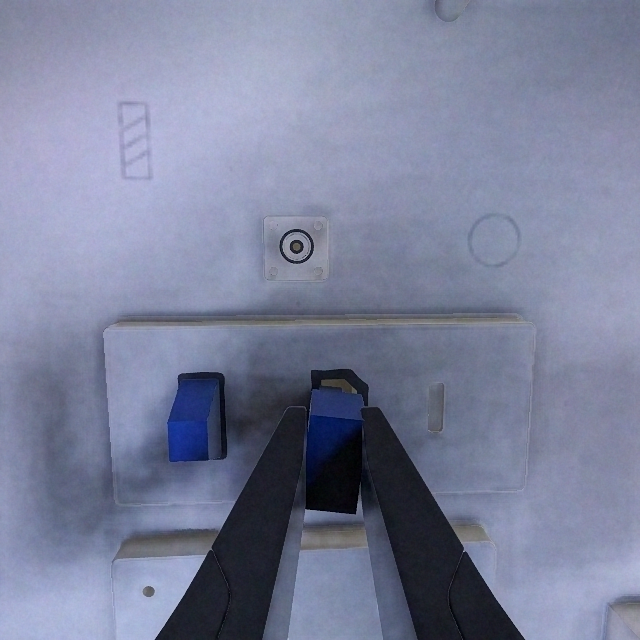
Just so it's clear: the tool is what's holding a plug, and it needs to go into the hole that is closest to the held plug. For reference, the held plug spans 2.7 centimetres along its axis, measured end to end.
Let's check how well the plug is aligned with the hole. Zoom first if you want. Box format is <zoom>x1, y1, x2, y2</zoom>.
<zoom>240, 340, 390, 490</zoom>
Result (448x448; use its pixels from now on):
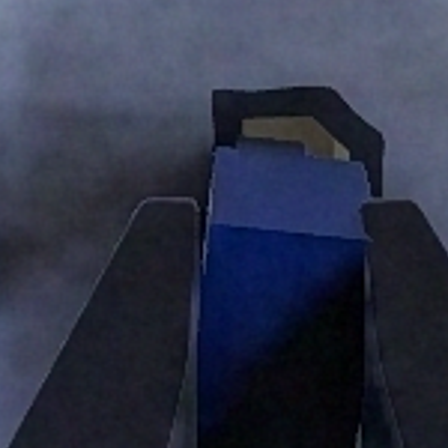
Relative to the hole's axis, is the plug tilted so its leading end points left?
No
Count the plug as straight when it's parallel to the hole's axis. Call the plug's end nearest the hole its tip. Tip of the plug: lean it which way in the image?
Left
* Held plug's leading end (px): (271, 228)
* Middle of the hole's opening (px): (293, 217)
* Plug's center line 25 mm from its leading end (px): (278, 363)
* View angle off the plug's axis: 22°
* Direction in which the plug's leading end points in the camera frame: [0.01, -0.16, 0.99]
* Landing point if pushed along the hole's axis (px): (268, 218)
